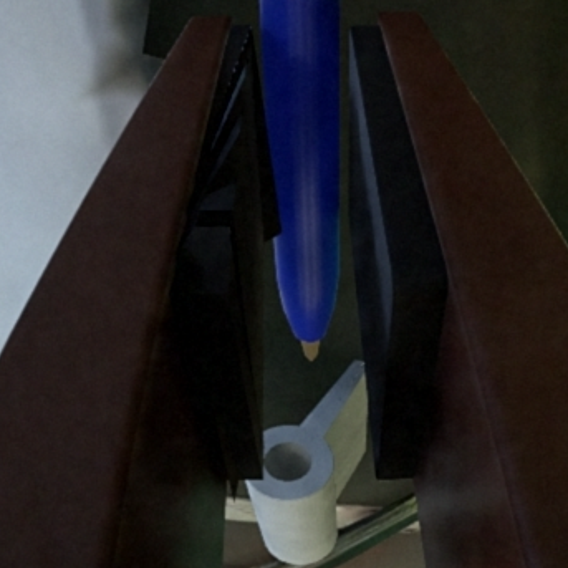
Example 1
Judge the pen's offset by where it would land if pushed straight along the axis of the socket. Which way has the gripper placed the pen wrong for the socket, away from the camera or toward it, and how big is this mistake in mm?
Away from the camera, 1.2 mm.

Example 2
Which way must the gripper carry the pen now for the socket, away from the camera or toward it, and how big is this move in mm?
Toward the camera, 1.2 mm.

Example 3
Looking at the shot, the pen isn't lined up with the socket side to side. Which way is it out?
Right

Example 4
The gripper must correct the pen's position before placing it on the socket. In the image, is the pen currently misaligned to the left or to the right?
To the right

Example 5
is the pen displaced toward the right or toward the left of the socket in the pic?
toward the right
